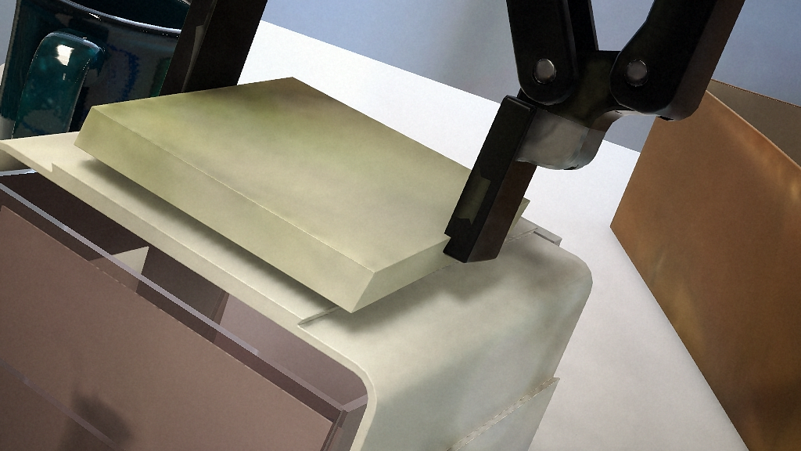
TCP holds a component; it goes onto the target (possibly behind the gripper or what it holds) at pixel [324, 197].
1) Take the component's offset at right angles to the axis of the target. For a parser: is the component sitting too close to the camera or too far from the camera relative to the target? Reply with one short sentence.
It is too close to the camera.
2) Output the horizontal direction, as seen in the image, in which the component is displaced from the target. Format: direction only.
left
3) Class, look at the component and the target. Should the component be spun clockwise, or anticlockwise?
clockwise
